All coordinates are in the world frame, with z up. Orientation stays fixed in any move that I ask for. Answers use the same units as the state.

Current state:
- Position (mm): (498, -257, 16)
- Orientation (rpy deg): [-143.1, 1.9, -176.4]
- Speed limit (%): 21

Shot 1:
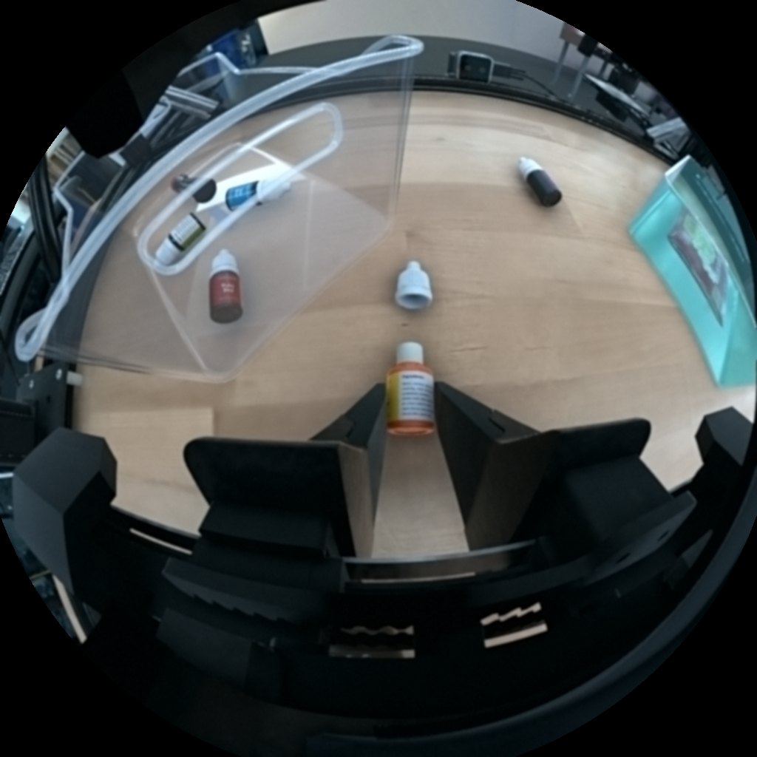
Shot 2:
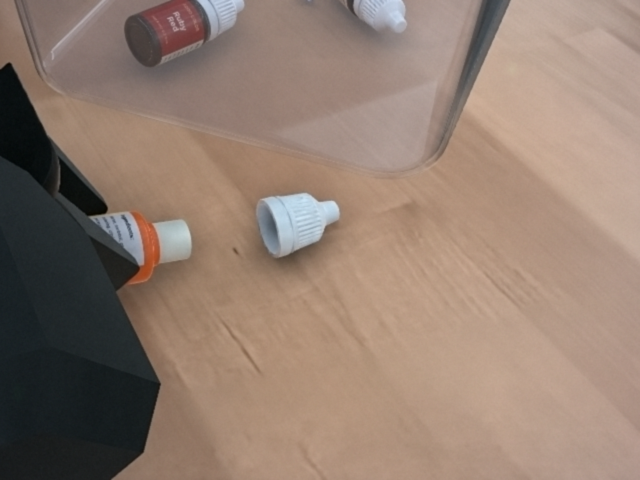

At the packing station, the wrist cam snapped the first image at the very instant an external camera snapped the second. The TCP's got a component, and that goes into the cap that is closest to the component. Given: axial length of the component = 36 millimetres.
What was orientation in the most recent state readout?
[-143.1, 1.9, -176.4]
